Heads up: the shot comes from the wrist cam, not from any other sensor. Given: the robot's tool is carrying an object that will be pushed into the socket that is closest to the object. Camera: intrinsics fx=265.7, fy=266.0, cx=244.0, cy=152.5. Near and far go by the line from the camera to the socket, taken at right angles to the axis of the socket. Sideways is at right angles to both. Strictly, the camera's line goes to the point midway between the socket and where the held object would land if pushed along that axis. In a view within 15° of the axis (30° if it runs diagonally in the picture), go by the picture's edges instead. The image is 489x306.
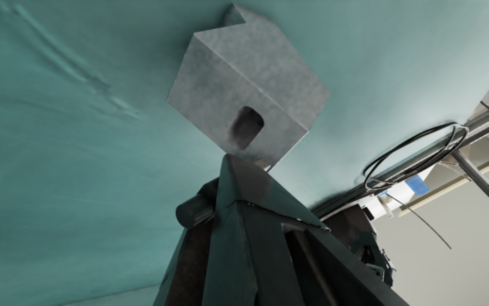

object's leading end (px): (257, 171)
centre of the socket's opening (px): (243, 128)
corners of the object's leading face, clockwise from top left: (262, 156), (271, 165), (252, 186), (244, 177)
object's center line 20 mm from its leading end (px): (224, 192)
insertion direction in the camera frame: [0.43, -0.46, 0.78]
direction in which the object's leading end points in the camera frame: [0.52, -0.24, 0.82]
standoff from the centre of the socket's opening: 2.9 mm
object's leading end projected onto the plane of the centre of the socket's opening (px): (260, 167)
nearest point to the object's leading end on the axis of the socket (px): (239, 132)
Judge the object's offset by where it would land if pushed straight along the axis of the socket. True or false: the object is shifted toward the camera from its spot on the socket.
False
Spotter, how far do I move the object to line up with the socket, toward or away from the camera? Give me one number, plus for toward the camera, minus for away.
+7.8 mm
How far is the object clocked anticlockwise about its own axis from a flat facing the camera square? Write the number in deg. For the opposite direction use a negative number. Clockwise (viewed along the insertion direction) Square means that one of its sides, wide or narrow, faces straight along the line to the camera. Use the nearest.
+13.8
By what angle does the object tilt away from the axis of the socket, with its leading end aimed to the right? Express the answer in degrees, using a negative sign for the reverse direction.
+12.5
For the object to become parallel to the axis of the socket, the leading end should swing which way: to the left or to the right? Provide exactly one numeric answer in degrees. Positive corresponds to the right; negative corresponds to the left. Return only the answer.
-12.5
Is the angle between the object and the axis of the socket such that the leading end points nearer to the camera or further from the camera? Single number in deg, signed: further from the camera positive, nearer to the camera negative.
+5.9
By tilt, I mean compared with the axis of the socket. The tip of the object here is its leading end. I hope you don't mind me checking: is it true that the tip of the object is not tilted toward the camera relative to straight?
Yes
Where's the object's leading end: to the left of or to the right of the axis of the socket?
right
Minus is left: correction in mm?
-13.8 mm
